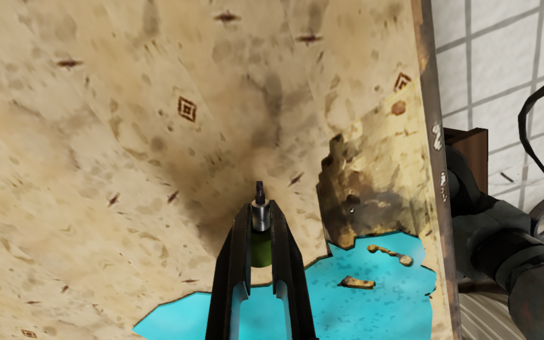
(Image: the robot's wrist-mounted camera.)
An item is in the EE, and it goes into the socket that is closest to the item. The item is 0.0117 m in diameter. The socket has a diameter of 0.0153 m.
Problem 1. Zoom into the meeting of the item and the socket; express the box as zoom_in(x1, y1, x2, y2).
zoom_in(220, 170, 320, 270)
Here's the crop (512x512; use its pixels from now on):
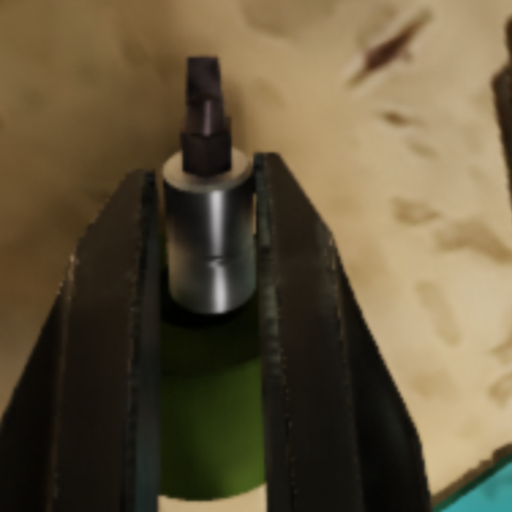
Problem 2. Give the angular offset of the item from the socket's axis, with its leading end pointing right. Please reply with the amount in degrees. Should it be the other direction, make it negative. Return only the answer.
-0.4
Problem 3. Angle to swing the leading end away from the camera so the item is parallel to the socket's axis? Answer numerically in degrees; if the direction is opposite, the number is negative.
0.9
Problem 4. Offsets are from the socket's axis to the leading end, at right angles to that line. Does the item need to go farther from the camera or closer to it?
Farther from the camera, by 3.1 mm.
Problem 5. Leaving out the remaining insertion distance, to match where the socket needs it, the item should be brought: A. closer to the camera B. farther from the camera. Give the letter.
B
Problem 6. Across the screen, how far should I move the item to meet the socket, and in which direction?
1.7 mm to the left
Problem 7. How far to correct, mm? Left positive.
1.7 mm
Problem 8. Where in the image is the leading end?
(212, 288)
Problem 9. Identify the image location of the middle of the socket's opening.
(200, 291)
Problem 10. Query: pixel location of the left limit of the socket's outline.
(146, 295)
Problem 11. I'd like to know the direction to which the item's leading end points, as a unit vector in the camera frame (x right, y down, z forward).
[0.02, 0.93, 0.35]
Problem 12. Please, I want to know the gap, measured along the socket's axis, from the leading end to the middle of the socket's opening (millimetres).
2.9 mm
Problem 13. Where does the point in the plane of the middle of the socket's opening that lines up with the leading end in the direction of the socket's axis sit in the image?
(213, 305)
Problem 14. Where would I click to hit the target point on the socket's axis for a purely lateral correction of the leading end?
(199, 275)
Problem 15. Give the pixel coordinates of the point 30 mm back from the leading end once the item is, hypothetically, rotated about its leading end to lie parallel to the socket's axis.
(203, 94)
